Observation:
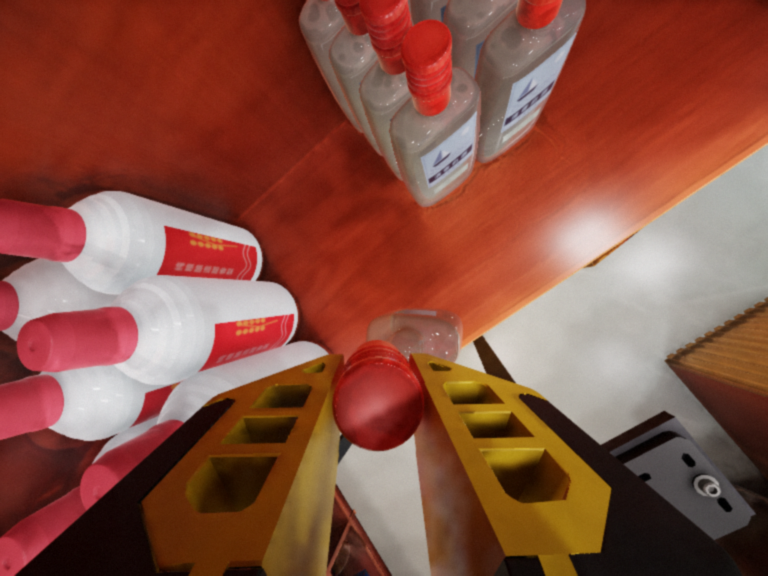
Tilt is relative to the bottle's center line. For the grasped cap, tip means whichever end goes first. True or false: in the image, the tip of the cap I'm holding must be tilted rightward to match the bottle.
True
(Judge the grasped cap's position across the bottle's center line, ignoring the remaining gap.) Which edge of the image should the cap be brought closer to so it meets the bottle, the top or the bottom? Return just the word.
bottom
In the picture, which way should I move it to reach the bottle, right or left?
right
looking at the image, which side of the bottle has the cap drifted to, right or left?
left
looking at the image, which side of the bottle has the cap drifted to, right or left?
left
